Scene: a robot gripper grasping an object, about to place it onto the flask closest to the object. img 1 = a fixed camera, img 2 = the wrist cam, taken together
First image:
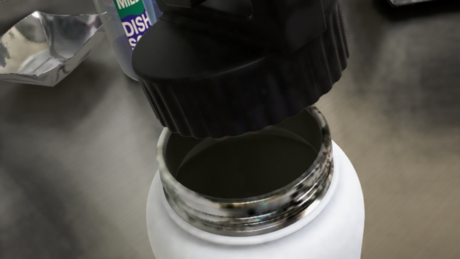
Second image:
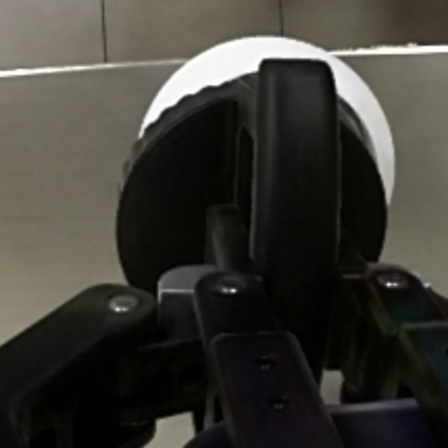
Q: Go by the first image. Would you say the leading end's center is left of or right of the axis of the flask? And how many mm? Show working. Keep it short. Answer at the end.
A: Leading end at (248, 74), flask at (240, 134)
Gap along the axis ≈ 18.7 mm
Pushed straight on, it lands at (253, 115)
Its miss has a component of 15.7 px right
Scale that way ≈ 2.72 px/mm
Offset = 15.7 / 2.72 = 5.8 mm
Final answer: right, 5.8 mm

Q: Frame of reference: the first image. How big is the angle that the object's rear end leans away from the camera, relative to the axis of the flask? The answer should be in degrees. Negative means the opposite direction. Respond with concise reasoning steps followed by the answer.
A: If it were straight, the object would be seen about 56° from end-on
It's seen about 60° from end-on
Its rear end leans 60 - 56 = 4° away from the camera, so its leading end points toward the camera
Final answer: 4

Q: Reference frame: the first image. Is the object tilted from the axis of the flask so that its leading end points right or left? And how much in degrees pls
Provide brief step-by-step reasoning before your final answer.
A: Leading end at (248, 74)
20 mm back along its center line: (228, 22)
If it were straight, that would be at (240, 21)
The difference has a component of 12.3 px left
At about 3.16 px/mm, that's 12.3 / 3.16 = 3.9 mm
Its rear end leans asin(3.9 / 20) = 11° that way, so its leading end points right
Final answer: right, 11°

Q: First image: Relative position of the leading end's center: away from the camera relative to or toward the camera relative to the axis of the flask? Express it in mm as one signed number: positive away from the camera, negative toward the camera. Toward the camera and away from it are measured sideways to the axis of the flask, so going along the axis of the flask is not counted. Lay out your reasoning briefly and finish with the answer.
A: Leading end at (248, 74), flask at (240, 134)
Gap along the axis ≈ 18.7 mm
Pushed straight on, it lands at (253, 115)
Its miss has a component of 17.0 px away from the camera
Scale that way ≈ 1.77 px/mm
Offset = 17.0 / 1.77 = 9.6 mm
Final answer: 9.6
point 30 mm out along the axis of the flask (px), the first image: (228, 63)
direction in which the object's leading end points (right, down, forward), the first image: [0.34, 0.74, 0.58]
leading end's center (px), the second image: (243, 205)
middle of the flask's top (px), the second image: (275, 179)
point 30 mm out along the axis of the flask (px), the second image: (284, 192)
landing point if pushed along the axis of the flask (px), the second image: (240, 196)
